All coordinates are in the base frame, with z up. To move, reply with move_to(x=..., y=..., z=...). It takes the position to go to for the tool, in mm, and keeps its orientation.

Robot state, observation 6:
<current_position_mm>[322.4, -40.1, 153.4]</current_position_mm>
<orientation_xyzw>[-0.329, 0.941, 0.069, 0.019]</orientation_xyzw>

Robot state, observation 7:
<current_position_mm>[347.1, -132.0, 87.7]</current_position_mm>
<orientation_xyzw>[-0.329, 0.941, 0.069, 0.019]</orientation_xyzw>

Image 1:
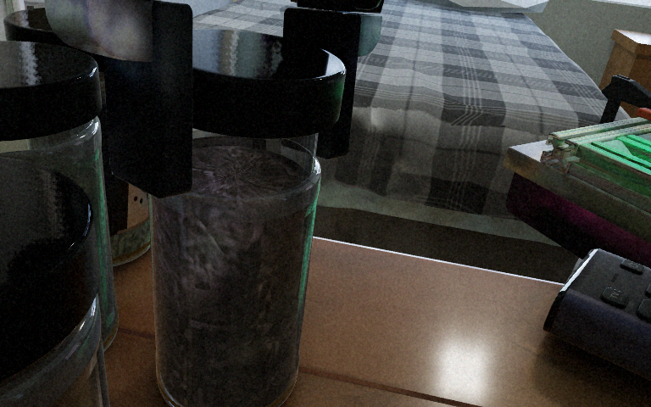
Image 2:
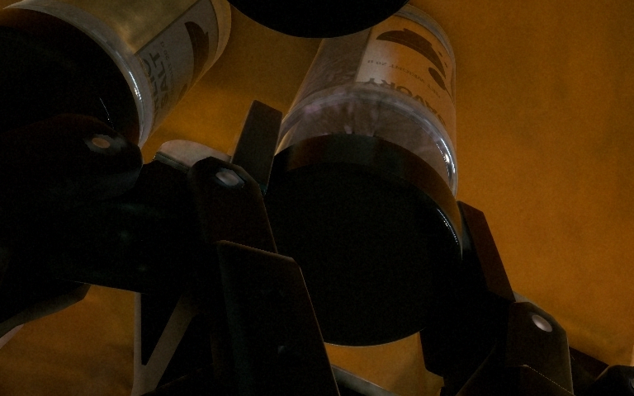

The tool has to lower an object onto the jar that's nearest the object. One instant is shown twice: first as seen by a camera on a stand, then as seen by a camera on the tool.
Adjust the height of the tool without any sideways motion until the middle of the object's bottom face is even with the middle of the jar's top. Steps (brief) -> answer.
Now at [347.1, -132.0, 87.7]
Move by [0.0, 0.0, -14.9]
x: 347.1 + 0.0 = 347.1
y: -132.0 + 0.0 = -132.0
z: 87.7 - 14.9 = 72.8
Answer: move_to(x=347.1, y=-132.0, z=72.8)
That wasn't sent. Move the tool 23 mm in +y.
move_to(x=347.1, y=-109.0, z=87.7)
